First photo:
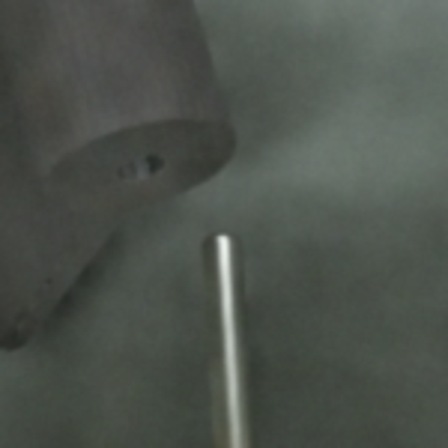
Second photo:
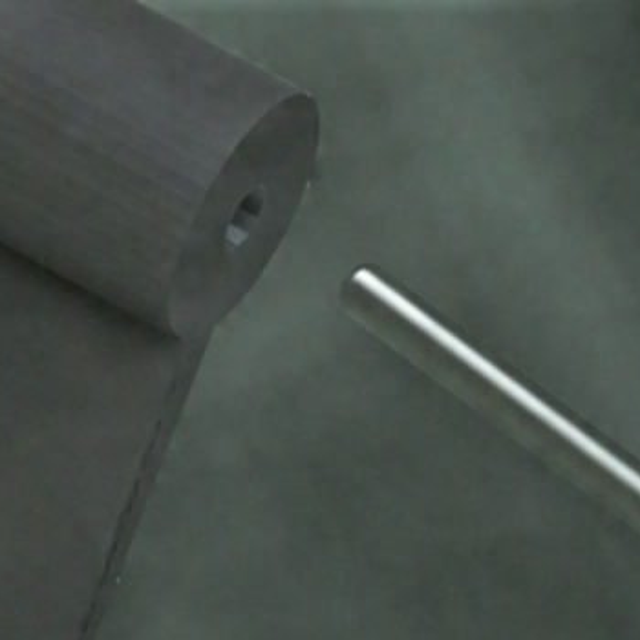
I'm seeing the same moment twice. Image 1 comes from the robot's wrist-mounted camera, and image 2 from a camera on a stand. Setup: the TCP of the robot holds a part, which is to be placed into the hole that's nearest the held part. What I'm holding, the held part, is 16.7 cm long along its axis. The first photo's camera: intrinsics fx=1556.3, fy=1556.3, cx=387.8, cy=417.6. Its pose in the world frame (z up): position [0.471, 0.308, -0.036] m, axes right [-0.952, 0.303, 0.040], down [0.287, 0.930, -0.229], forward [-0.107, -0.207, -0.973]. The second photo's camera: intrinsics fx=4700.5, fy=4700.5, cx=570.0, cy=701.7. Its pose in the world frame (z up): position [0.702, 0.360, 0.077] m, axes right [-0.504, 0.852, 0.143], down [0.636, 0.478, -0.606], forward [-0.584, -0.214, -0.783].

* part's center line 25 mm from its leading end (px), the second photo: (577, 449)
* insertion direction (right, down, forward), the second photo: [-0.85, -0.48, 0.21]
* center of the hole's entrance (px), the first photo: (140, 168)
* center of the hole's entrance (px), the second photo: (245, 217)
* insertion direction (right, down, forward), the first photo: [-0.30, -0.93, 0.21]

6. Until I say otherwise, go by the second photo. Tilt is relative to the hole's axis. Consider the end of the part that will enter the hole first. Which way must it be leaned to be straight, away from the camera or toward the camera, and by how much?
Toward the camera, 10°

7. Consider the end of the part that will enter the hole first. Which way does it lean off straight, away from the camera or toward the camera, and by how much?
Away from the camera, 10°

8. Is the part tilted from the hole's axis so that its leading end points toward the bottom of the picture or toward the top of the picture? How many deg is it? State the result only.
up, 7°

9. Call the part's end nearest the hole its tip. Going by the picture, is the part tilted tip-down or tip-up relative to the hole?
tip-up
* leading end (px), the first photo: (221, 237)
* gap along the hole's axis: 7 mm
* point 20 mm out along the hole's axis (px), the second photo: (457, 333)
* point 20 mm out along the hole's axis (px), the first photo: (190, 335)
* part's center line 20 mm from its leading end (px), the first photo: (234, 403)

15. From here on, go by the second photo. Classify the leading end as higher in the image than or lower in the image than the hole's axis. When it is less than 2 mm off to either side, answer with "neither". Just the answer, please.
neither
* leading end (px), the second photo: (352, 282)
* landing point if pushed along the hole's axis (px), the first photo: (203, 181)

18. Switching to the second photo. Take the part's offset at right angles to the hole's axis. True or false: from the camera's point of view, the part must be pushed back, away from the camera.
False

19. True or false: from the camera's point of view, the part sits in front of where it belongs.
False
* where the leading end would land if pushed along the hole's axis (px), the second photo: (279, 242)
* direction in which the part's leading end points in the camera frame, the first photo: [-0.10, -0.96, 0.28]
